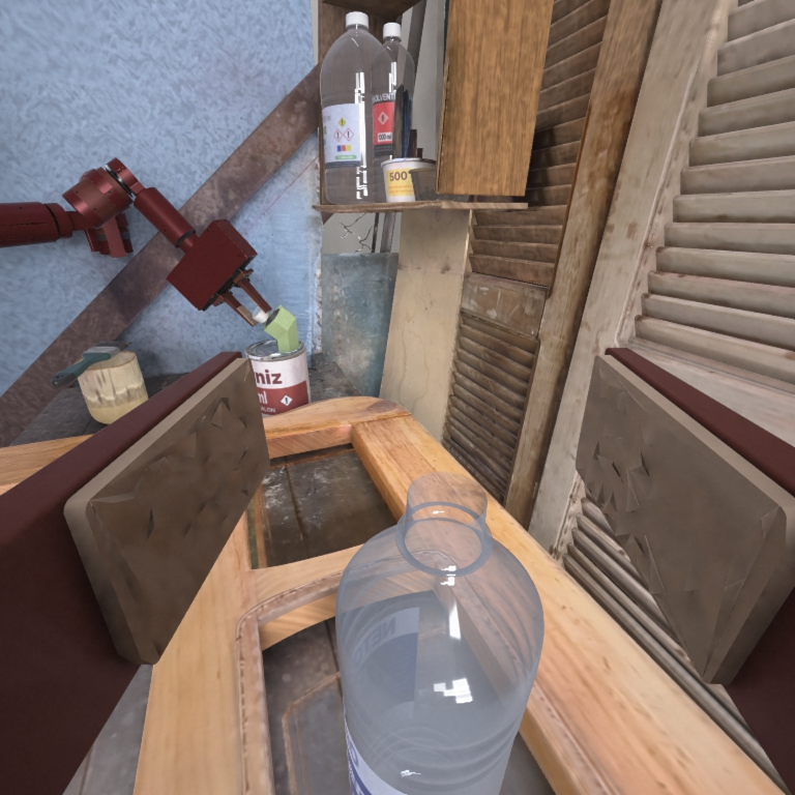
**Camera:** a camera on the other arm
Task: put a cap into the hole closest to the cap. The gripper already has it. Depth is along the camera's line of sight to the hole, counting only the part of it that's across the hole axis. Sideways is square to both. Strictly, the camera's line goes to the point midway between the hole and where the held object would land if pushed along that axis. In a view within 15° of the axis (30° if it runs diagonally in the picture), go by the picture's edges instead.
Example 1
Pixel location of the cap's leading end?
(265, 316)

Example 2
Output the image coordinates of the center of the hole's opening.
(272, 317)

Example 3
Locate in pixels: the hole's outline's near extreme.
(274, 318)

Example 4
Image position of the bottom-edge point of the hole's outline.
(266, 324)

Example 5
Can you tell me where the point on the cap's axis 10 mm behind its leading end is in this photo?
(260, 313)

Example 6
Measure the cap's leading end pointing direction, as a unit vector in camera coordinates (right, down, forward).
[0.64, 0.42, 0.64]

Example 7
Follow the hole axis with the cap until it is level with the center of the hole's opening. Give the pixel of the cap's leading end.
(268, 319)

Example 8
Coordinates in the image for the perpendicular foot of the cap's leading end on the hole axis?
(269, 314)

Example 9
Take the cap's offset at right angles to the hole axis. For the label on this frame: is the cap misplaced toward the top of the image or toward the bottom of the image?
Bottom

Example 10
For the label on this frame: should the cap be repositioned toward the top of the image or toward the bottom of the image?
Top

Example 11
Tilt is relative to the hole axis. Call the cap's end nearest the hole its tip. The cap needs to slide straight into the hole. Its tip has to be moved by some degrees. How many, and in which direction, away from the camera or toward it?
8 degrees, toward the camera.

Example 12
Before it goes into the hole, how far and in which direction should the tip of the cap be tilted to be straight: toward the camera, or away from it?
8° toward the camera

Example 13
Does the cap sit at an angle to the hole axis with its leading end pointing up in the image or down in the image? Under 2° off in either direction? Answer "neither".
Up
